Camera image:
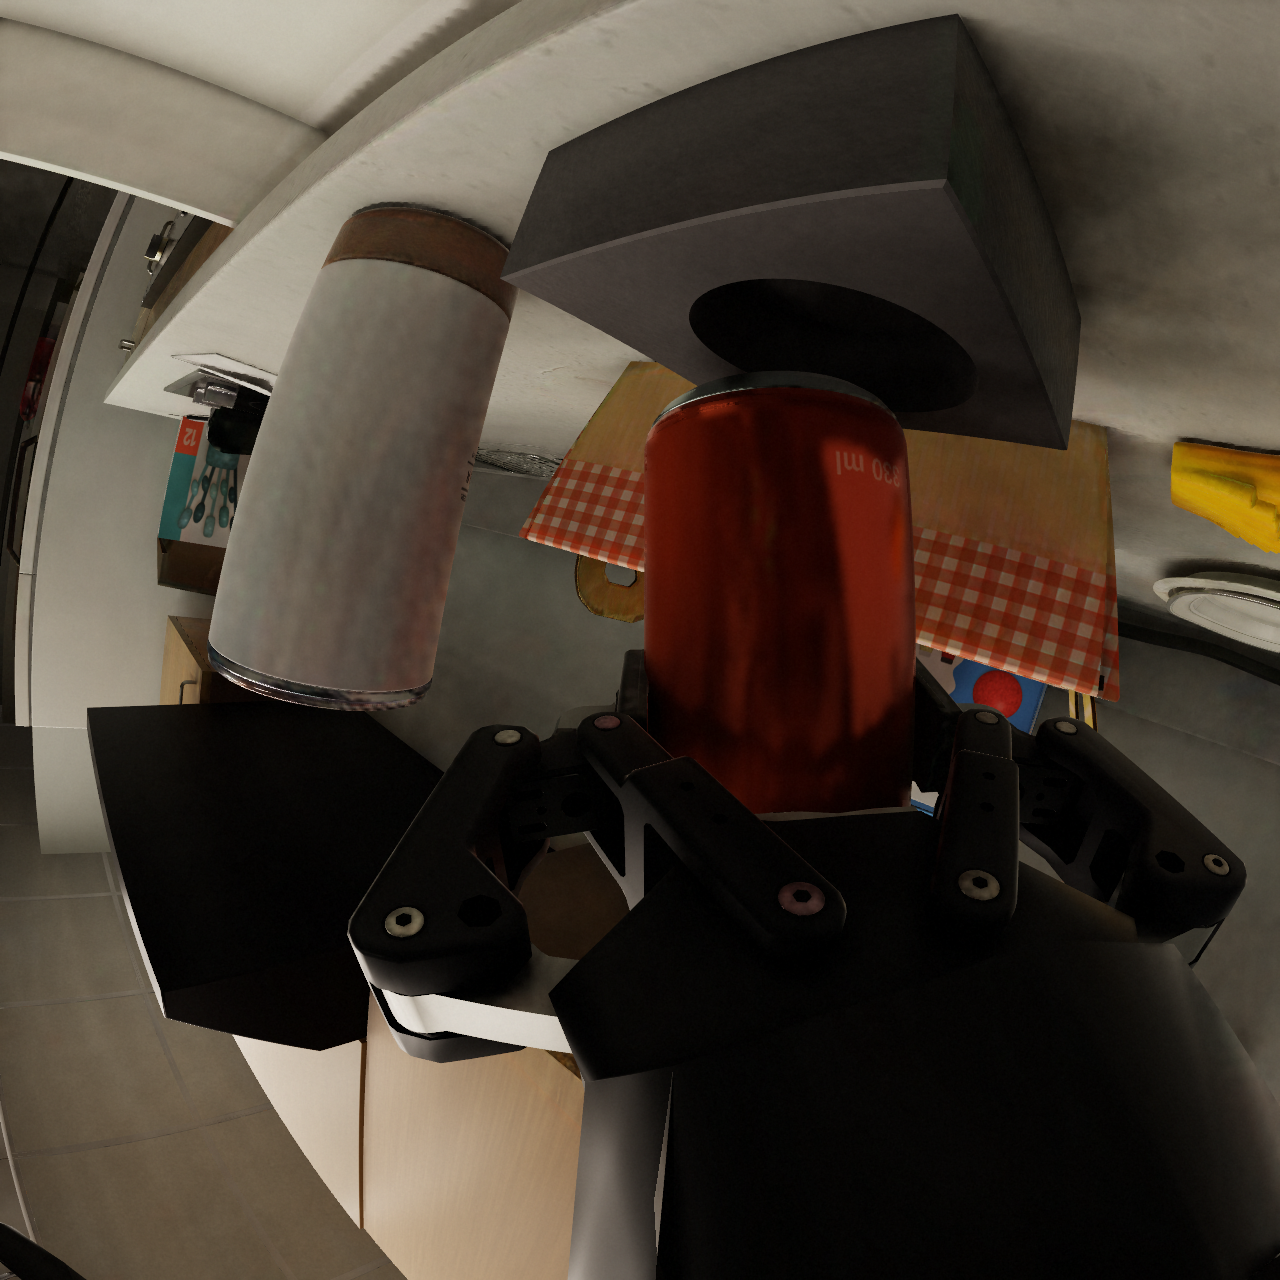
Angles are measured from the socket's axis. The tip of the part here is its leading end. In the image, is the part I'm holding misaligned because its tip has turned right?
No
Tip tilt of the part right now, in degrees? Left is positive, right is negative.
+16°
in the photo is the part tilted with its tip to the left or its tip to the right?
left
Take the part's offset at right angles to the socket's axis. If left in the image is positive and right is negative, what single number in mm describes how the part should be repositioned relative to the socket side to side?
-10.7 mm
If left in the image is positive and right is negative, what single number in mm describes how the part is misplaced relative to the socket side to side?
+10.7 mm
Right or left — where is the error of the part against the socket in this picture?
Left
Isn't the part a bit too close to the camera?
No
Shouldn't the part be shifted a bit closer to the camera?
Yes
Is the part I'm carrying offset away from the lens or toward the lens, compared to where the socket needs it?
It's offset away from the lens.
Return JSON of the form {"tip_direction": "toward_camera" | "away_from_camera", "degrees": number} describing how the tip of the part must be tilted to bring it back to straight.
{"tip_direction": "toward_camera", "degrees": 5}
